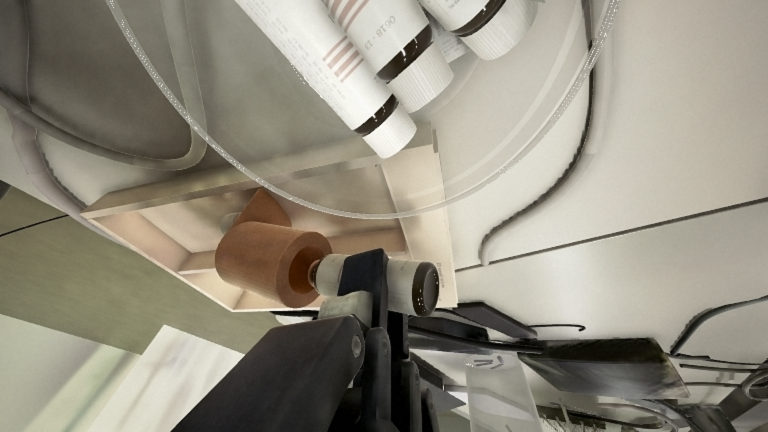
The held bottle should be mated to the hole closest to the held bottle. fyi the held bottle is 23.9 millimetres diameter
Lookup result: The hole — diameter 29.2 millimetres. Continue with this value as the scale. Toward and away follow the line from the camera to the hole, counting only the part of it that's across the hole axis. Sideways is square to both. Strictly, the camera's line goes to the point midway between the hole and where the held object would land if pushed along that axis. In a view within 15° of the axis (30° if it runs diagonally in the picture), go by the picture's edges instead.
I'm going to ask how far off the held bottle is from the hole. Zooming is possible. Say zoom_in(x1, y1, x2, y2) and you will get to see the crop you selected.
zoom_in(230, 150, 450, 370)
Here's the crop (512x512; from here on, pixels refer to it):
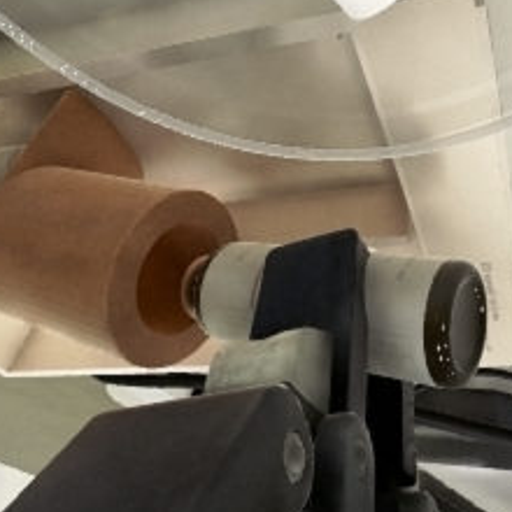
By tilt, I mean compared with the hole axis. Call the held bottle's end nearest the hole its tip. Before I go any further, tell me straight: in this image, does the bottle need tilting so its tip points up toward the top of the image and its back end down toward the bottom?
Yes
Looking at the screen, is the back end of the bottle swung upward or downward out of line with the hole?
upward
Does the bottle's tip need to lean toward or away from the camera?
It needs to lean toward the camera.
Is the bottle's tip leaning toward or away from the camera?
It's leaning away from the camera.
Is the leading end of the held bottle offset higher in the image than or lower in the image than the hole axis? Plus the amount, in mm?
1 mm lower
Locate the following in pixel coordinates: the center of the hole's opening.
[182, 278]
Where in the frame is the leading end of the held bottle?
[206, 287]
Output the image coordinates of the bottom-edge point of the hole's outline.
[162, 335]
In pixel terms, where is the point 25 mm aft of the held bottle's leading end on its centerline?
[282, 298]
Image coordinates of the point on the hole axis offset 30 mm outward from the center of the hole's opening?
[276, 303]
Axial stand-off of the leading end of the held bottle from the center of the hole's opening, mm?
8 mm
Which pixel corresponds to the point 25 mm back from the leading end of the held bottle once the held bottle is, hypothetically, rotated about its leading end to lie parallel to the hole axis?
[287, 309]
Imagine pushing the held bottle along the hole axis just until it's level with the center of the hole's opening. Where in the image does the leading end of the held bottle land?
[183, 281]
